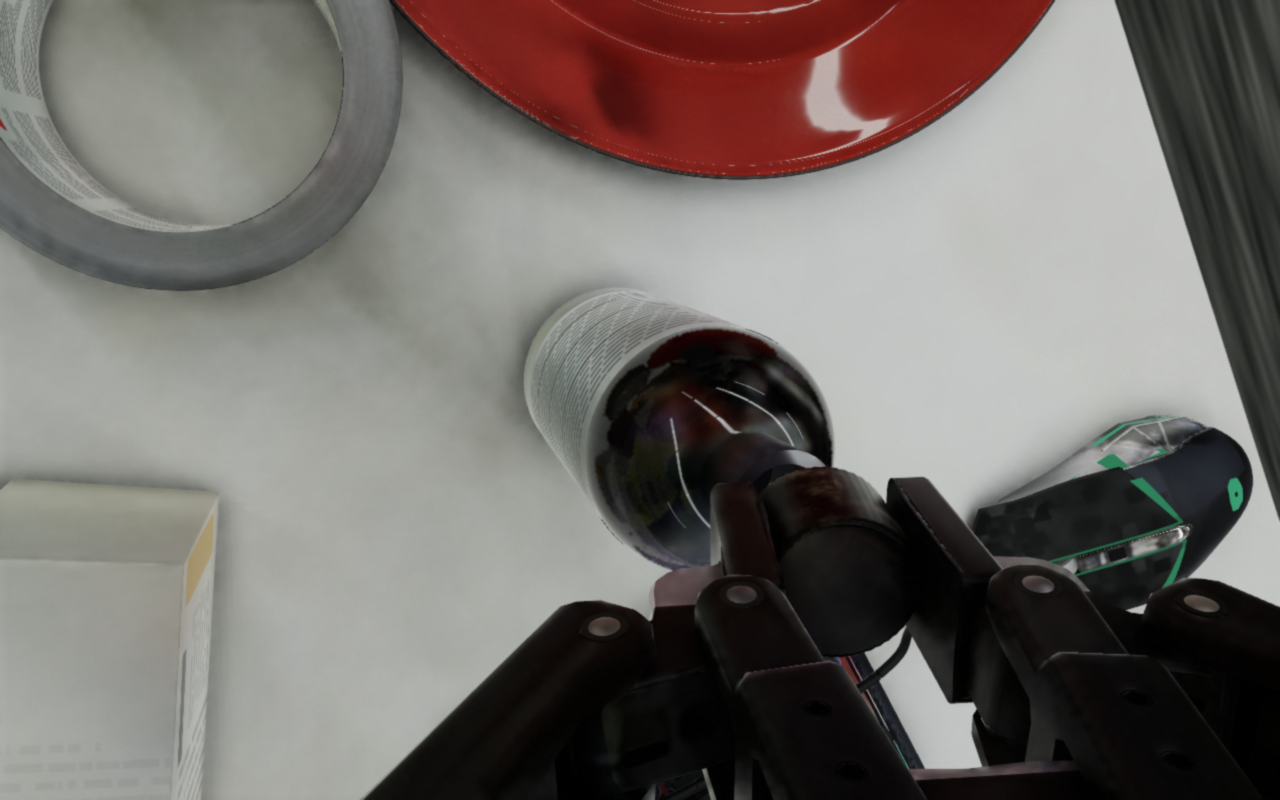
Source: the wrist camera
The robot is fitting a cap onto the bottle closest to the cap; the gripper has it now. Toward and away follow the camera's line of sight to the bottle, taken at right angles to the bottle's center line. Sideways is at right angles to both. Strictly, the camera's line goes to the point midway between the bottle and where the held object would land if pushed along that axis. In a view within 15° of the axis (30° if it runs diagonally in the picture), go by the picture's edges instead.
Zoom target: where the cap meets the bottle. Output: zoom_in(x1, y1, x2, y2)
zoom_in(710, 380, 960, 630)
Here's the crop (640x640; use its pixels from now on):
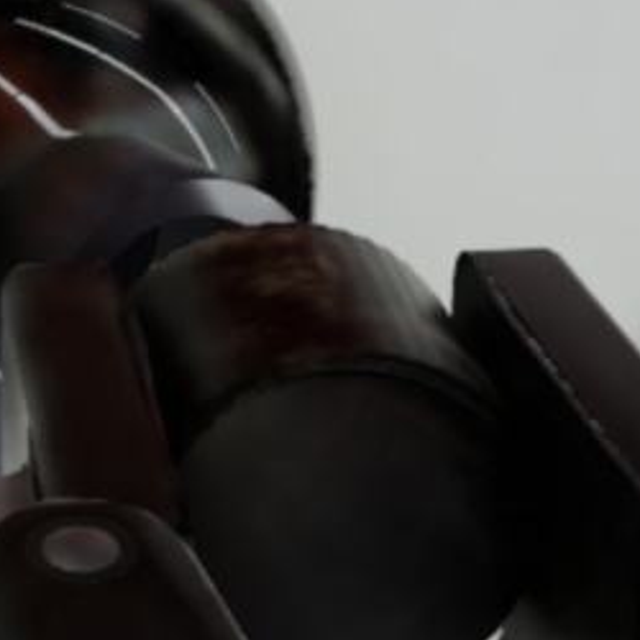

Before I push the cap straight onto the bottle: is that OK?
Not yet. Tilt the cap's tail end 14.9° up in the image and 6.9° away from the camera, pivoting on its leading end. Move the cap 0.5 mm up in the image and 1.6 mm towards the camera. Then slide it straight on.
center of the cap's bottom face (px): (269, 390)
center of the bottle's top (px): (189, 320)
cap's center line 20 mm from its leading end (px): (335, 544)
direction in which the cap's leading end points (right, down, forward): [-0.03, -0.35, 0.94]
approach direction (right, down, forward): [-0.28, -0.22, 0.93]
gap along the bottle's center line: 11.5 mm
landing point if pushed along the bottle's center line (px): (199, 337)
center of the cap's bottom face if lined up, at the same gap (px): (258, 373)
